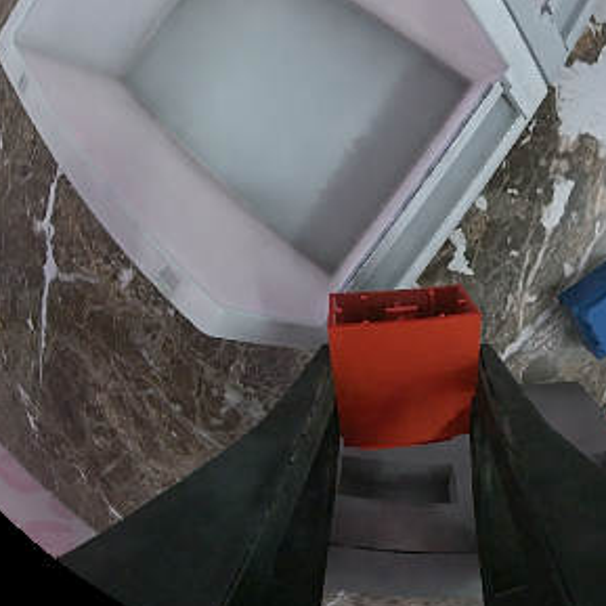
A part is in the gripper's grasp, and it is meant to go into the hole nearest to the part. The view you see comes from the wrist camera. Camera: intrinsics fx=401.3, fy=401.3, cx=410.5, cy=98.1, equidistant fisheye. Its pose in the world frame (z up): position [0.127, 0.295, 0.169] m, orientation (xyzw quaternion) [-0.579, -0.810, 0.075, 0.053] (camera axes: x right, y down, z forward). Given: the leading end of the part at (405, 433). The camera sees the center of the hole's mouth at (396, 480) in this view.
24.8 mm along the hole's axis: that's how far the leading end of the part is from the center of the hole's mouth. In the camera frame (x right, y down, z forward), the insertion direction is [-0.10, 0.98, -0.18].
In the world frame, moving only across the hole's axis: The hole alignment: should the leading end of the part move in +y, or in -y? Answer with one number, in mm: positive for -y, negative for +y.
+0.4

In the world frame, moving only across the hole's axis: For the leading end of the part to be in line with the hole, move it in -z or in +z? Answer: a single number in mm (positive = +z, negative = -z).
-5.7

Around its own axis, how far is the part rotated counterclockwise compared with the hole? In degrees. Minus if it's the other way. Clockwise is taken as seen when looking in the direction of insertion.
+9.8

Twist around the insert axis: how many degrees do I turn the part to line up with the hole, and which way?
9.8°, clockwise

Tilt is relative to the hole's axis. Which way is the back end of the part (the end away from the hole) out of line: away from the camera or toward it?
Toward it

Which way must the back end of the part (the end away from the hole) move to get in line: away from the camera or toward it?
Away from the camera

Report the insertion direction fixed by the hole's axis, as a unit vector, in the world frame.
[0.97, 0.23, 0.00]

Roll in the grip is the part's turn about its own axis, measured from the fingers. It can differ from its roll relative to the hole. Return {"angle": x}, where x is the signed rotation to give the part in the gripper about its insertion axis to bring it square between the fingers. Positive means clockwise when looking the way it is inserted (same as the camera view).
{"angle": 9.8}

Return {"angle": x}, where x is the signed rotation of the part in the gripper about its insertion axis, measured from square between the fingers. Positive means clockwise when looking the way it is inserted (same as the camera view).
{"angle": -9.8}

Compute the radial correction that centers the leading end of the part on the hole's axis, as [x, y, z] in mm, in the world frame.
[0.1, -0.4, -5.7]

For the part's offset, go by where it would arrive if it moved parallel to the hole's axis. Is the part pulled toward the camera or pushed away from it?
pulled

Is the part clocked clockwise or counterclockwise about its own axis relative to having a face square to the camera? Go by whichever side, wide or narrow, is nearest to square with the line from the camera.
Counterclockwise

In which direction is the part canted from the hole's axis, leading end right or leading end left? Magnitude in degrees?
5.6 deg right
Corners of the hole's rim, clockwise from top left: (341, 455), (453, 464), (459, 503), (331, 493)
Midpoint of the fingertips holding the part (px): (405, 365)
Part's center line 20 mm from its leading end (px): (403, 382)
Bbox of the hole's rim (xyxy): [331, 455, 459, 503]
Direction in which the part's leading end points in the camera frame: [0.01, 1.00, 0.00]
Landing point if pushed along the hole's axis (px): (397, 492)
